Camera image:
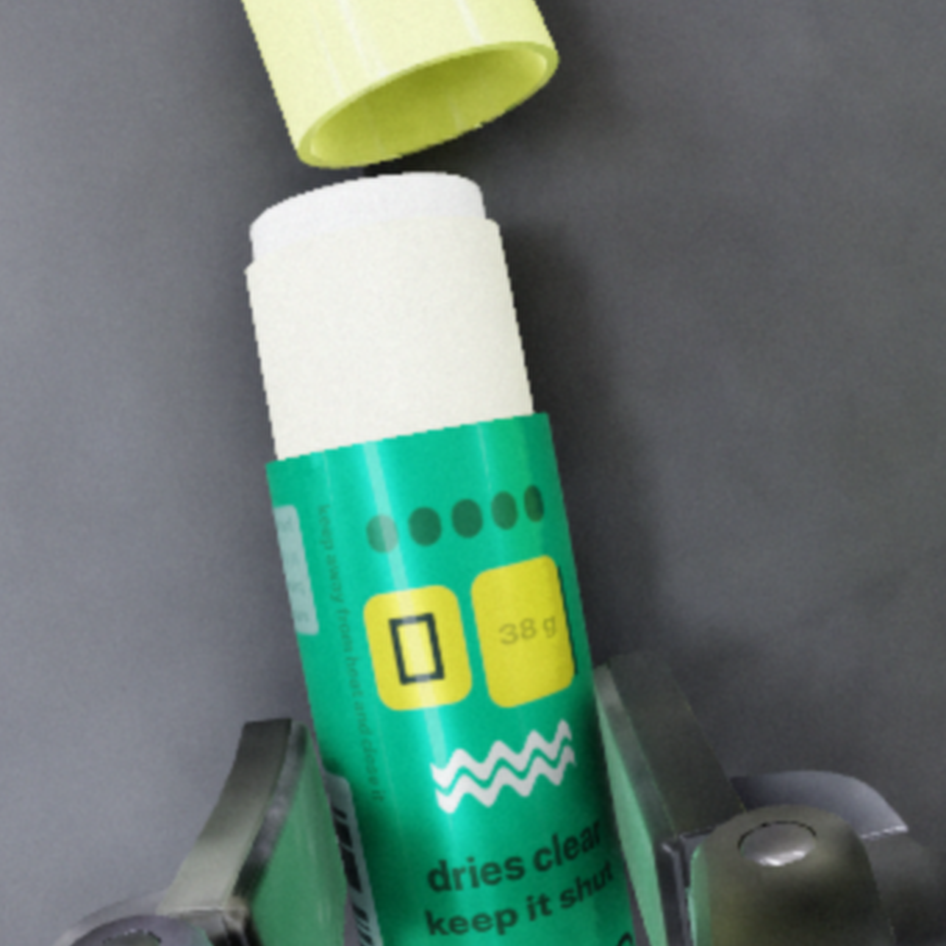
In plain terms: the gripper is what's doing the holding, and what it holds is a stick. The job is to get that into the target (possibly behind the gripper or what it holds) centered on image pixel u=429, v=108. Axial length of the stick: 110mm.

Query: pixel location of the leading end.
(364, 207)
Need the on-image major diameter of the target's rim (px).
249 px
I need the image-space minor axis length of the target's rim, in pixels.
73 px
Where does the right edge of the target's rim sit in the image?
(547, 66)
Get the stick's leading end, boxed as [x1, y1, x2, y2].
[249, 170, 479, 239]
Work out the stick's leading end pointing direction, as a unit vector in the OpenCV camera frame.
[-0.18, -0.98, 0.04]
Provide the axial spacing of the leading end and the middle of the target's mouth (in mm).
9 mm
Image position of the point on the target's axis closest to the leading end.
(457, 178)
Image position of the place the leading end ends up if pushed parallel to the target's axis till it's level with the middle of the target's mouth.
(337, 135)
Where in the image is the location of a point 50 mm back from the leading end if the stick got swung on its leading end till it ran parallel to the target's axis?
(529, 650)
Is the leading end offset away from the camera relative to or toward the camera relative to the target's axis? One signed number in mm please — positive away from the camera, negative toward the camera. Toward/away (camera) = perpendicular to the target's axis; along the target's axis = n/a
-3
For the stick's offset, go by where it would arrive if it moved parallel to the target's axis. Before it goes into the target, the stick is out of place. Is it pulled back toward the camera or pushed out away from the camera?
Pulled back
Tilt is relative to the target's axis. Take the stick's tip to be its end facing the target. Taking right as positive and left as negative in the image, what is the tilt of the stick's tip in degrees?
10°
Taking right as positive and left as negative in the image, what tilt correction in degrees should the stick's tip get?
-10°
